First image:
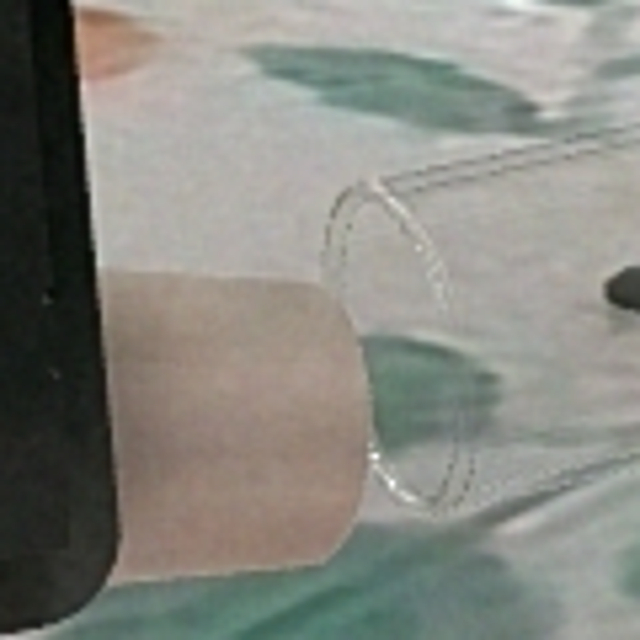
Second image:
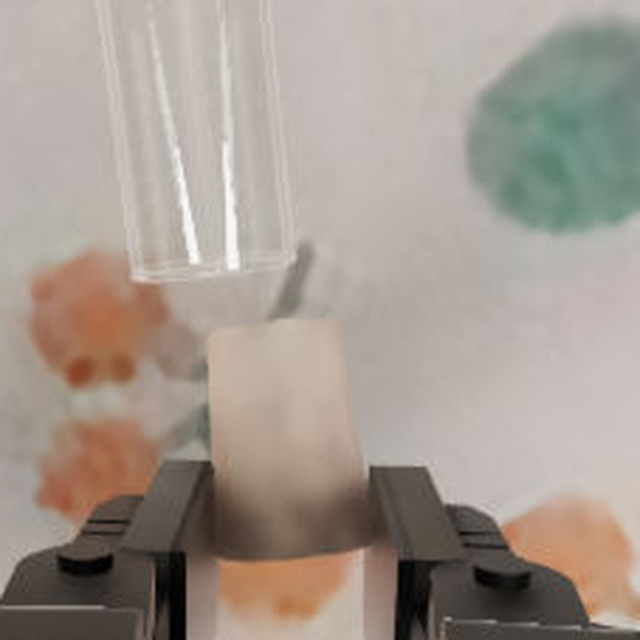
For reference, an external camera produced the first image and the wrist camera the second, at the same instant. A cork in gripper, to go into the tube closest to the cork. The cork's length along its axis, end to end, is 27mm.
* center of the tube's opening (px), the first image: (388, 351)
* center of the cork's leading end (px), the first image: (315, 422)
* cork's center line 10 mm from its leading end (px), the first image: (151, 424)
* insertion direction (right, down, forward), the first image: [0.91, -0.19, 0.38]
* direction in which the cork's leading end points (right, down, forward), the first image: [0.90, 0.01, 0.43]
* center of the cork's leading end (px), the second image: (272, 325)
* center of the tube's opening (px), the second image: (214, 270)
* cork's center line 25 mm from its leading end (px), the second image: (293, 533)
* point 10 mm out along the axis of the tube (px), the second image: (224, 354)
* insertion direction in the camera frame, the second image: [-0.11, -0.97, -0.21]
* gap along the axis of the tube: 7 mm
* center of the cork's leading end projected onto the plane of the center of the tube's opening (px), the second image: (266, 264)
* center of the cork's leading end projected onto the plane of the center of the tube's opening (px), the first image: (434, 396)
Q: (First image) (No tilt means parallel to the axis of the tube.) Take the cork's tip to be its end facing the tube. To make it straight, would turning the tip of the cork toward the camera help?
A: Yes
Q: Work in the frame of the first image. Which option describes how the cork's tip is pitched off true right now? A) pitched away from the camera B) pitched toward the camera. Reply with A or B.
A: A
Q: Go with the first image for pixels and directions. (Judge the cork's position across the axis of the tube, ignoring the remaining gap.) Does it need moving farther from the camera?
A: Yes.
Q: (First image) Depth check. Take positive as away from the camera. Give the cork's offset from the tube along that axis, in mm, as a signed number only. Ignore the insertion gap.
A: -5
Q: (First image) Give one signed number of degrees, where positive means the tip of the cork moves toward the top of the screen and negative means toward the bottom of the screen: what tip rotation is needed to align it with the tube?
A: 10.9
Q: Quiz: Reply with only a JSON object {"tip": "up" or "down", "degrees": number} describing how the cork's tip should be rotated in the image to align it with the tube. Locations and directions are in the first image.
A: {"tip": "up", "degrees": 10.9}
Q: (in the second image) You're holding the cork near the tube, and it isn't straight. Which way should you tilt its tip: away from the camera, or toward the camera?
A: toward
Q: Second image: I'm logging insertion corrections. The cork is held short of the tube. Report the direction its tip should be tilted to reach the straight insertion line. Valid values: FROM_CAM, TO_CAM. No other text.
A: TO_CAM
